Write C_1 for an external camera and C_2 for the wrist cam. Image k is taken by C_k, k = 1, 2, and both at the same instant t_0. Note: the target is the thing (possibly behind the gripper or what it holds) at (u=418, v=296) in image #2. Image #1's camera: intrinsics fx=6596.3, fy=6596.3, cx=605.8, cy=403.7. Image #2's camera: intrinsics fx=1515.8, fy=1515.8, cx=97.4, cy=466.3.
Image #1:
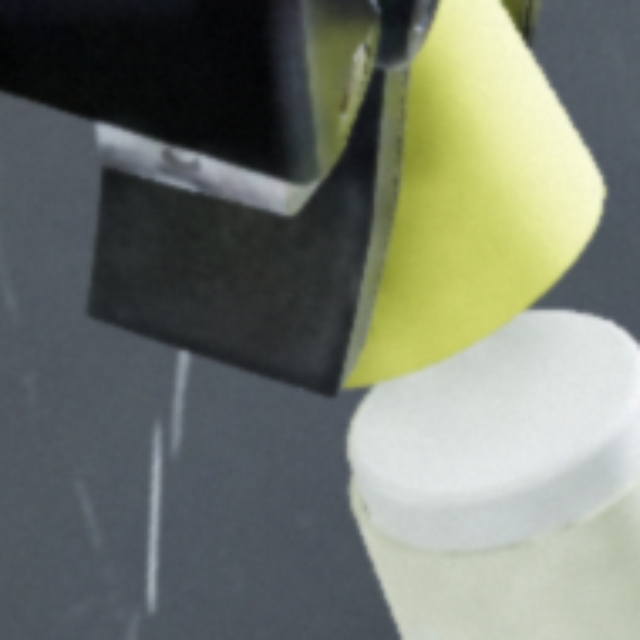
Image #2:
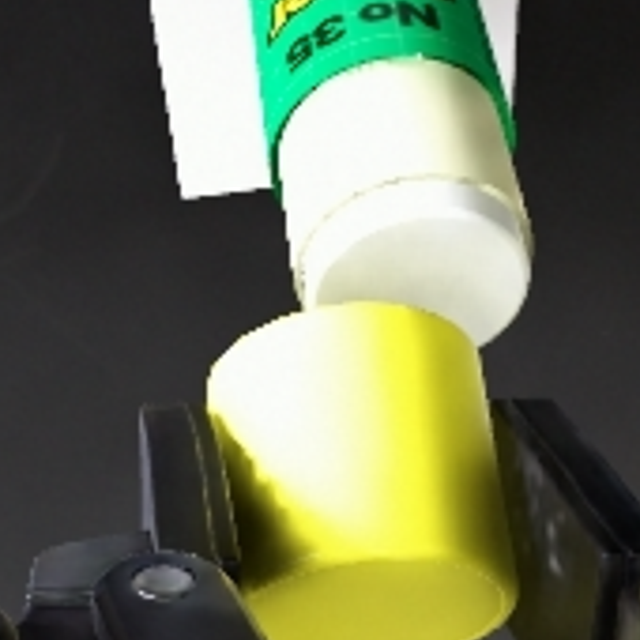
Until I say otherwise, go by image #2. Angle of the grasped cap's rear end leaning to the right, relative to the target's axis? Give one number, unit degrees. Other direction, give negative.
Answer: -1
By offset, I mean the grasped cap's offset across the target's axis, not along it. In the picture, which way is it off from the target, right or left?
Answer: left
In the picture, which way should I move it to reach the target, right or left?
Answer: right
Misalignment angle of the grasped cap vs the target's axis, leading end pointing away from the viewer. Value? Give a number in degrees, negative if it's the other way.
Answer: -10
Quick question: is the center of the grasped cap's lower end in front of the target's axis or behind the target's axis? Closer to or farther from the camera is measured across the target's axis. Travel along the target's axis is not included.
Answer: Behind
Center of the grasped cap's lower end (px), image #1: (434, 266)
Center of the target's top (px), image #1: (493, 400)
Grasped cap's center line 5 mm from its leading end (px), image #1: (406, 218)
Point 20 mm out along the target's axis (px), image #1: (419, 197)
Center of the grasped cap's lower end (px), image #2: (342, 380)
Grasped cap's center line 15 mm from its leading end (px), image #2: (356, 498)
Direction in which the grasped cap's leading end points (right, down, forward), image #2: [-0.03, -0.87, 0.49]
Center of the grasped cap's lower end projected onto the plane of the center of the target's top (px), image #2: (335, 336)
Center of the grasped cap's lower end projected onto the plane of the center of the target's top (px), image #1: (460, 336)
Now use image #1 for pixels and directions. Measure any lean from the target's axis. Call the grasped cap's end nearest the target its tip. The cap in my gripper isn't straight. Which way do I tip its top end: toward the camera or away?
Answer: Toward the camera.
